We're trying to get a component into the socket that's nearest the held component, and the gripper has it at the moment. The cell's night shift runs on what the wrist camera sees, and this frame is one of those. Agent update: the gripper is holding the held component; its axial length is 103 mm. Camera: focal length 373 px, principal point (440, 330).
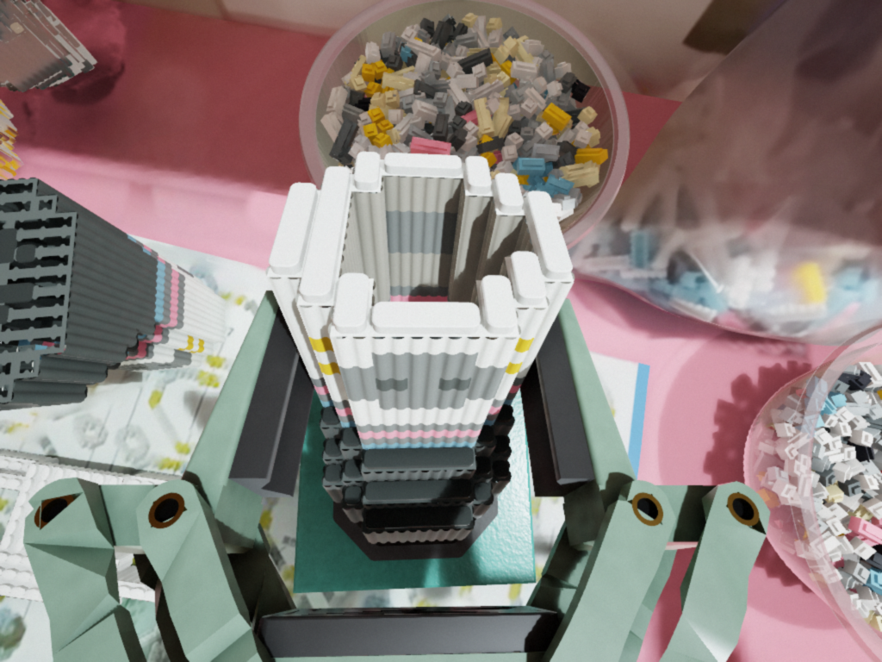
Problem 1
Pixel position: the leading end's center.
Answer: (416, 436)
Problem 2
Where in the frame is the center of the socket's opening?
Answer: (416, 452)
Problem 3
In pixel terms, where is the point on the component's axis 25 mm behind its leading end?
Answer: (417, 414)
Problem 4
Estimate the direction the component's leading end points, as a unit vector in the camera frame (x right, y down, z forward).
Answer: [-0.07, 0.56, 0.83]
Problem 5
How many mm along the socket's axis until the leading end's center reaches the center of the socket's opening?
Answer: Unclear when looking along the axis: about 11 to 31 mm. A look from the side would settle it.
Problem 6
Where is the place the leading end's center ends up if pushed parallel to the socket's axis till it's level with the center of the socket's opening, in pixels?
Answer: (417, 432)
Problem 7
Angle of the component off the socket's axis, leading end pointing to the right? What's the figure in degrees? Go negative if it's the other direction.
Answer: -1
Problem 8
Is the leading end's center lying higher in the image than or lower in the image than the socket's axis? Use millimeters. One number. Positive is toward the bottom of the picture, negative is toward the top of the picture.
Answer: -9
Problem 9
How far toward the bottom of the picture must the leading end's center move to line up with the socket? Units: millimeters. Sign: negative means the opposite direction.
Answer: 9
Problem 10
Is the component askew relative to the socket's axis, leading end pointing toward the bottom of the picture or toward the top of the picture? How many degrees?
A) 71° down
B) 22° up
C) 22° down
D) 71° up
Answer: C
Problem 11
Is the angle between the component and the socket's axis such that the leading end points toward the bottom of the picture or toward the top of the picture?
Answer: down
